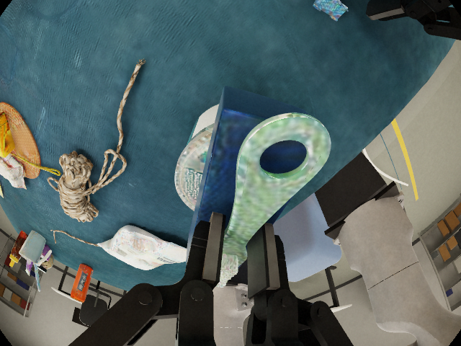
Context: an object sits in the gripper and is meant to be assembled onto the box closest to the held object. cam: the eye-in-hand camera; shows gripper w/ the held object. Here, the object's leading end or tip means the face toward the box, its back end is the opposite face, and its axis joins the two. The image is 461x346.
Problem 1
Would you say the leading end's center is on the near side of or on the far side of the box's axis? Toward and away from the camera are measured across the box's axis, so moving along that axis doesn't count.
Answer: Near side

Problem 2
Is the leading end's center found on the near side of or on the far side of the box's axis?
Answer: Near side

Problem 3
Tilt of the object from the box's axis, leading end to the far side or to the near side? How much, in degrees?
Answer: Near side, 5 degrees

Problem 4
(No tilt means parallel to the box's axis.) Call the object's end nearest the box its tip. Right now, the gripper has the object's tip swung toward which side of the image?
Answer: Right

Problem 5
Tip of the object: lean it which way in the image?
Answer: Left

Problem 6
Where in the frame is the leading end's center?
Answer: (232, 236)

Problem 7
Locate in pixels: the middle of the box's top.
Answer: (234, 227)

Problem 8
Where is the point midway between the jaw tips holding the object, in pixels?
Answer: (237, 237)

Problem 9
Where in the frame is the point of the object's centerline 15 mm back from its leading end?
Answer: (232, 260)

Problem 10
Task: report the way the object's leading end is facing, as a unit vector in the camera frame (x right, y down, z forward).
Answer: [0.02, -0.71, 0.70]

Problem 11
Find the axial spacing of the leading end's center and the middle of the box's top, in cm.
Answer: 1.35 cm

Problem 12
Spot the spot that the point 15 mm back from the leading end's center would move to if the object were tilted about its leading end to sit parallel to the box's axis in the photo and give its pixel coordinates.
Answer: (233, 259)

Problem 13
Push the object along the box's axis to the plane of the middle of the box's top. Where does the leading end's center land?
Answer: (232, 218)

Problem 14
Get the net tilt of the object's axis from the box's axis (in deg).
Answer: 6 degrees
